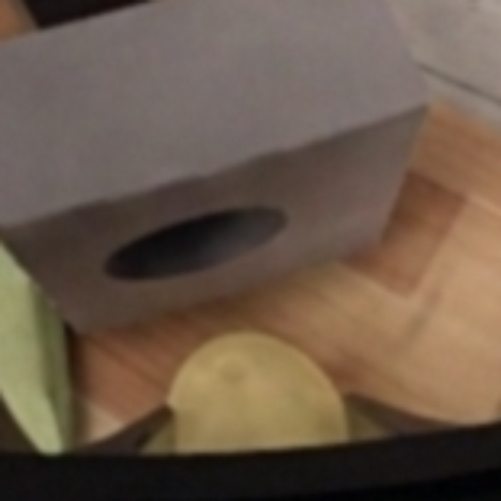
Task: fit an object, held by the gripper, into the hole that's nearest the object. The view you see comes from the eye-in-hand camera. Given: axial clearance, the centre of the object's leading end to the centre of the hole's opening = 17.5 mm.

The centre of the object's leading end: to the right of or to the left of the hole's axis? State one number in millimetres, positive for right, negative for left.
-0.3

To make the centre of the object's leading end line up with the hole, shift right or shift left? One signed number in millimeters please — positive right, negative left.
0.3

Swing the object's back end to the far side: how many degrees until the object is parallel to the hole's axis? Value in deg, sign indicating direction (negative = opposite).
-6

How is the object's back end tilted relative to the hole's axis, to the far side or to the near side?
far side

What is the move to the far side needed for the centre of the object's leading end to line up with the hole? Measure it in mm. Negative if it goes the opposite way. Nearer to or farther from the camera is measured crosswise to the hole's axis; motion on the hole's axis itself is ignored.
-2.9

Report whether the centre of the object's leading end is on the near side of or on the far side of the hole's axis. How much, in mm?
far side, 2.9 mm
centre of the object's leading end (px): [223, 335]
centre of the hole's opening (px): [196, 247]
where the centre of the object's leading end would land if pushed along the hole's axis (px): [196, 251]
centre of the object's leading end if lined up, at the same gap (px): [223, 332]
